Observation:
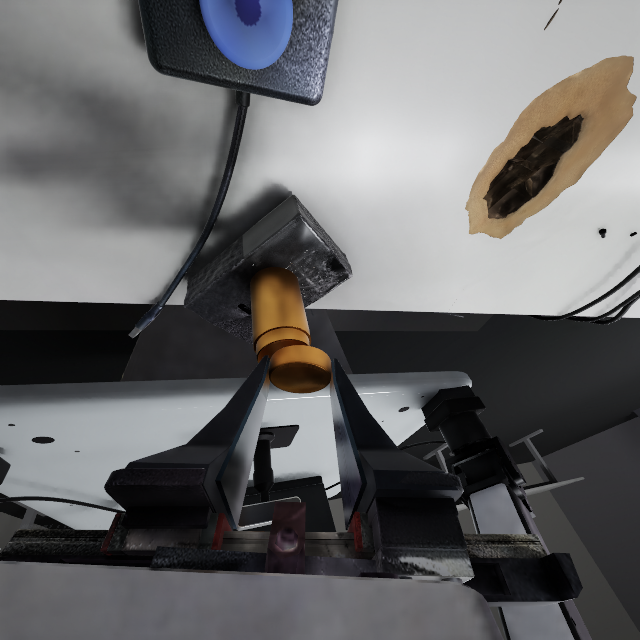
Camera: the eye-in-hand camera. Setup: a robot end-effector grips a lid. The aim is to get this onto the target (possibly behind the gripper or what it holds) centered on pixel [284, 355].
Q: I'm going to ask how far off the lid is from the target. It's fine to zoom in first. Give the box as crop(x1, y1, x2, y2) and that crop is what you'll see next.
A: crop(230, 290, 370, 430)
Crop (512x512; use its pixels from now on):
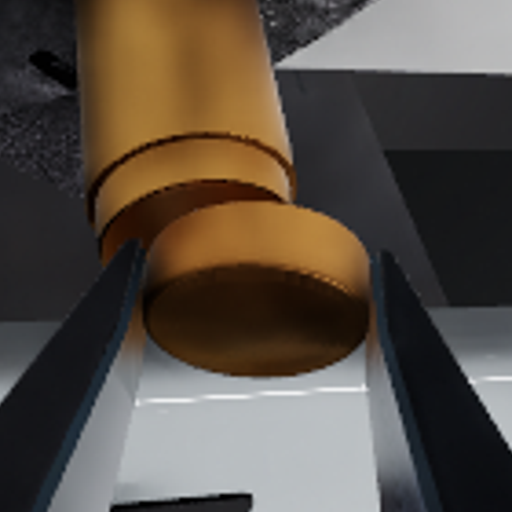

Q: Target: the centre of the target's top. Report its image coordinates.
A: [199, 241]

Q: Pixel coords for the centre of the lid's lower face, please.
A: [259, 266]

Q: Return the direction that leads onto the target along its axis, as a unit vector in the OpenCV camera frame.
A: [-0.19, -0.74, 0.64]

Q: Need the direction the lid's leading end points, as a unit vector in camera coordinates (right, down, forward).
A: [0.00, -0.74, 0.67]

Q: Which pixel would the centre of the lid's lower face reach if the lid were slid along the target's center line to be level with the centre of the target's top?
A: [254, 235]

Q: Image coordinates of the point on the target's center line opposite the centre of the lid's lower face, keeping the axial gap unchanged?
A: [203, 272]

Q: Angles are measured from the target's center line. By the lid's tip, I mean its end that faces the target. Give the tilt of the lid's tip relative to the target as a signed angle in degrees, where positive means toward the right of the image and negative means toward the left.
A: +11°

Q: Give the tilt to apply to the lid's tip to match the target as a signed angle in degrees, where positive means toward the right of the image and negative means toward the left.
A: -11°

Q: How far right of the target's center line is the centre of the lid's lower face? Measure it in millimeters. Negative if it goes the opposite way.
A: 8

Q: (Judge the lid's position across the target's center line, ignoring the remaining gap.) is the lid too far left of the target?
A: no

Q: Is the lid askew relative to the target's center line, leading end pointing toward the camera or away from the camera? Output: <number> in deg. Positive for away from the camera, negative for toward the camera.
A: 1
